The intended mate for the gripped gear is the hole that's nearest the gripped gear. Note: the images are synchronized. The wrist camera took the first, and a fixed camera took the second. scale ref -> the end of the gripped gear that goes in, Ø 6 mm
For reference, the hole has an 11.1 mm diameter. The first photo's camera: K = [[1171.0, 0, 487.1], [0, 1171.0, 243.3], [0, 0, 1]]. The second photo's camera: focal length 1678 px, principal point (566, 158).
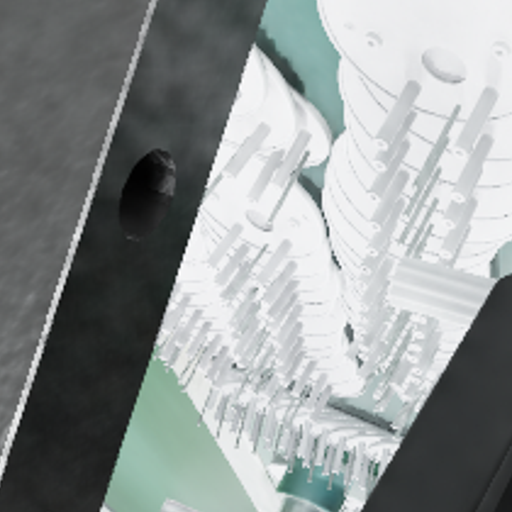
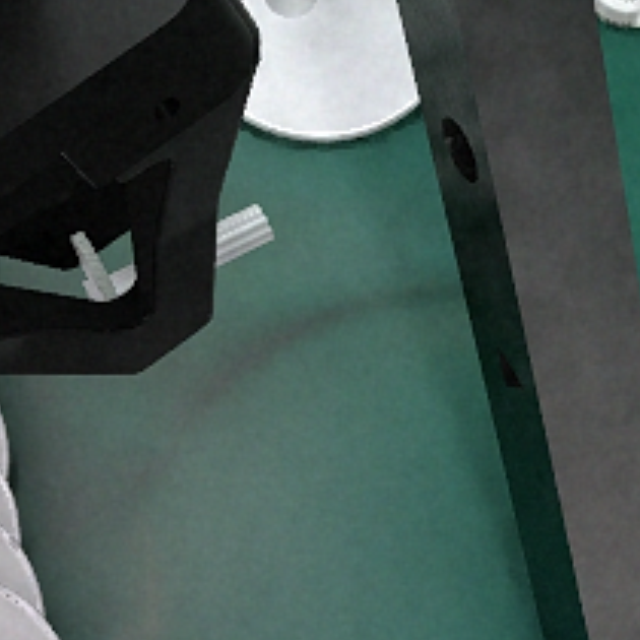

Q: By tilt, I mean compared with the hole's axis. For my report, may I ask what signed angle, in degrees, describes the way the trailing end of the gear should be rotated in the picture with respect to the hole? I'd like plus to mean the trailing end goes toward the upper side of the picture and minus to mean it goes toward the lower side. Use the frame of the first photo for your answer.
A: -3°

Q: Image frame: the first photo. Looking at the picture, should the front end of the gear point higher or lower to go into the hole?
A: higher

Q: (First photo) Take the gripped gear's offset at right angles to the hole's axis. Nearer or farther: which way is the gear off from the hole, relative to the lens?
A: Farther

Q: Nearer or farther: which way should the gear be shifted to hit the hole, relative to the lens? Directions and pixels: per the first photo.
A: Nearer

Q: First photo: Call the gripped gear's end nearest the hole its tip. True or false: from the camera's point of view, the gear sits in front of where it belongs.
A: False
